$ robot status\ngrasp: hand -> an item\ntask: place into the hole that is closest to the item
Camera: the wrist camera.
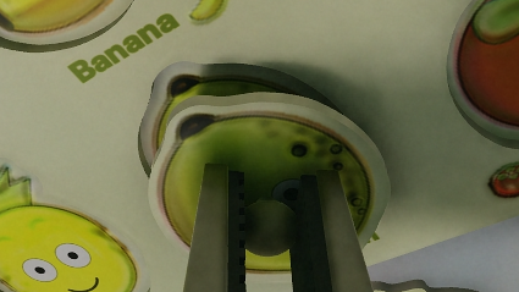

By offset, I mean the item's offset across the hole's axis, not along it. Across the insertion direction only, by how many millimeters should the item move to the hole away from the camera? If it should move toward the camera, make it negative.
+2.7 mm
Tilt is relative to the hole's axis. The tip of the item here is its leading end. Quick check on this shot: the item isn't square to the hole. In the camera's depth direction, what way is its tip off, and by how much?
Away from the camera, 2°
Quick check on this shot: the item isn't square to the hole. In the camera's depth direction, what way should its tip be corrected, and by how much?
Toward the camera, 2°
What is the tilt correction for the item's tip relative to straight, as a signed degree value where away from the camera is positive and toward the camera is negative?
-2°
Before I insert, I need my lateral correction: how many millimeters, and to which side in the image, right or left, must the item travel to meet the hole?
4.9 mm, left
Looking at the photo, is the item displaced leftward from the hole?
No
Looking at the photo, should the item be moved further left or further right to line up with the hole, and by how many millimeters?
Further left, 4.9 mm
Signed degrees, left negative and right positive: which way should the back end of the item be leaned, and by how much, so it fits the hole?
-6°
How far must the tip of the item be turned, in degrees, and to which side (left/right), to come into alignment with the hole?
6 degrees, right
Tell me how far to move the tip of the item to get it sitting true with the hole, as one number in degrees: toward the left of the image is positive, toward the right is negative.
-6°
